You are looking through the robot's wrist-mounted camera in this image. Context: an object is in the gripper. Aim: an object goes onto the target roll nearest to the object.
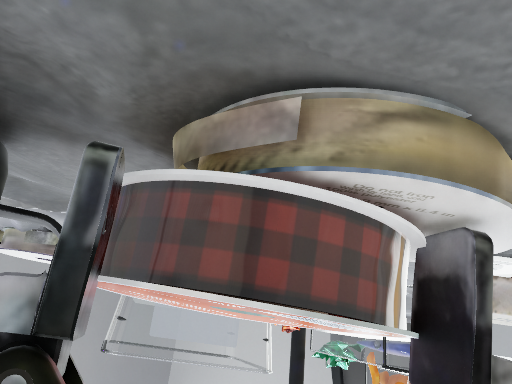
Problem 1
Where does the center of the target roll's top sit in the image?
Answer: x=295, y=224
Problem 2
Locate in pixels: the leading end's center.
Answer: x=257, y=229
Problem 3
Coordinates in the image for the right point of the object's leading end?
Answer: x=416, y=253
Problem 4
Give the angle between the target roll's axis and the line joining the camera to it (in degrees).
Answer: 76.1
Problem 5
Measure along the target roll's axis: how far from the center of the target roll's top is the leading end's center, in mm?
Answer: 2.1 mm
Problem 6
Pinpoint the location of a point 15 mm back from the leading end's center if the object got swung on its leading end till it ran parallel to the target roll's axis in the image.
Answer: x=250, y=276
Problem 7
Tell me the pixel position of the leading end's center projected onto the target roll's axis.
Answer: x=295, y=231
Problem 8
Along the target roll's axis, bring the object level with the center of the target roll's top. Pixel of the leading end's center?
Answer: x=258, y=222
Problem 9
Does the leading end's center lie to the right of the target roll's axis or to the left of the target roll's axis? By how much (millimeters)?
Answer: 11.7 mm left
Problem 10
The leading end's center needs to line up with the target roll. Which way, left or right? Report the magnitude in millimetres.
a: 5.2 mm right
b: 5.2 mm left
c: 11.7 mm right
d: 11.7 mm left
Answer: c
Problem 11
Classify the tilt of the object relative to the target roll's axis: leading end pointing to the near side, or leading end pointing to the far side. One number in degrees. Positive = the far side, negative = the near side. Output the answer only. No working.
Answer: 0.1
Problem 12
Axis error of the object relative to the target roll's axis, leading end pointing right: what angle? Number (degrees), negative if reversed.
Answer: 1.2
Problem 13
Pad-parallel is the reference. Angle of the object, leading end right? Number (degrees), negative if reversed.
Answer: 0.4
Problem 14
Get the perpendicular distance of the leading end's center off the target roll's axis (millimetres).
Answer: 12.3
